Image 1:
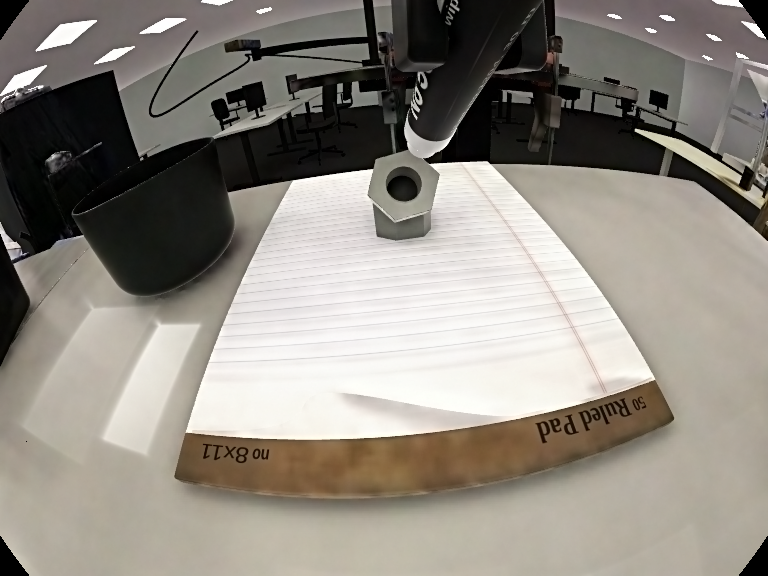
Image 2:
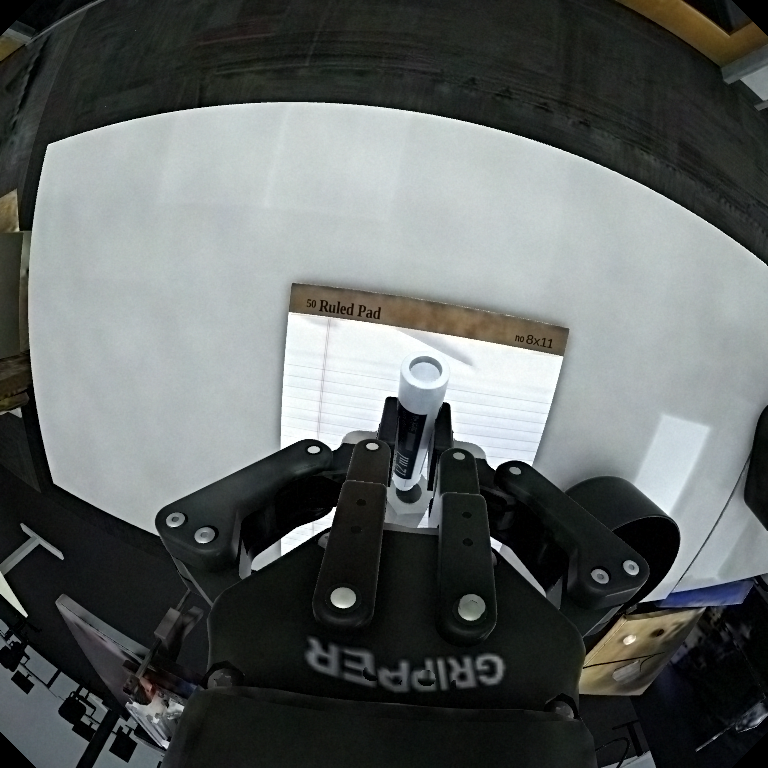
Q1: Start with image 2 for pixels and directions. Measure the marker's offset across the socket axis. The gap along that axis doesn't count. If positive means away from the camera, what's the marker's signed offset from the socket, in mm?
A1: -11.9 mm
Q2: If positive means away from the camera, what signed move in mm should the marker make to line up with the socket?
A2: +11.9 mm
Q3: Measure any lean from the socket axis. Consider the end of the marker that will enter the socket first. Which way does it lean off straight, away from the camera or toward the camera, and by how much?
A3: Away from the camera, 6.5°
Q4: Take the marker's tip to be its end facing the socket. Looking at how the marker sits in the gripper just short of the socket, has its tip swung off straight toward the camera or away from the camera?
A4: Its tip has swung 6.5° away from the camera.
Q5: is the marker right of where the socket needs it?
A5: no
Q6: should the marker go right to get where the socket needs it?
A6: yes
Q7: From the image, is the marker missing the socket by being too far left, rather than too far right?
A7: Yes
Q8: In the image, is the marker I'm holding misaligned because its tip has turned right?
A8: Yes
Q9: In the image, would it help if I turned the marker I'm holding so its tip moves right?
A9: No
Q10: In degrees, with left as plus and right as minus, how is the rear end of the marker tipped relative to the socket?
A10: +2.6°
